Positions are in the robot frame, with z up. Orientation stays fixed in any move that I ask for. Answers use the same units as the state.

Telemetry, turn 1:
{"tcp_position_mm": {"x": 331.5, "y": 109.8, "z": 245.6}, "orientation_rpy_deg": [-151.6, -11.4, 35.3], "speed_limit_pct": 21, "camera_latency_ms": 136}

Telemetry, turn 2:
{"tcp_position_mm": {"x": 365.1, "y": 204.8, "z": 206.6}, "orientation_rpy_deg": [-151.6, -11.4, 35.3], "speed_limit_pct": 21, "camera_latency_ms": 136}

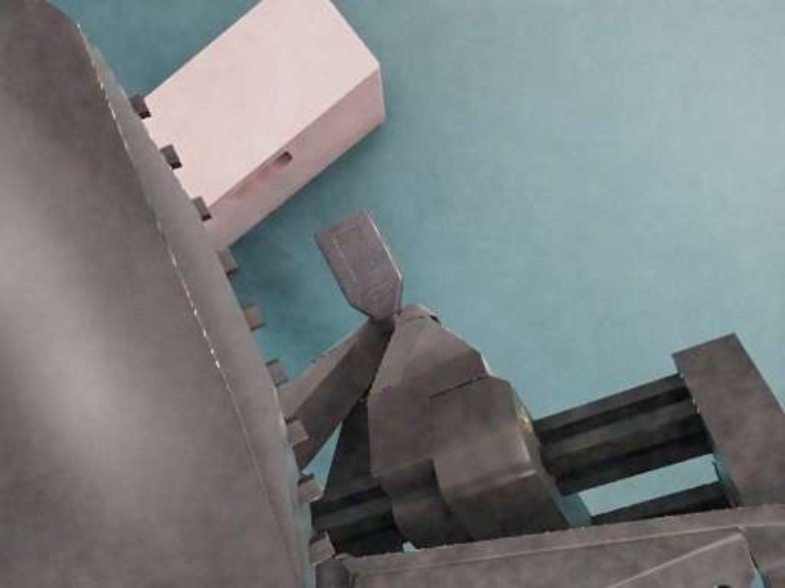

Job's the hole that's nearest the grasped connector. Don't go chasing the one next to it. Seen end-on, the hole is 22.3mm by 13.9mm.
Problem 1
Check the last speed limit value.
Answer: 21%
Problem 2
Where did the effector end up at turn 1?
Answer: {"x": 331.5, "y": 109.8, "z": 245.6}
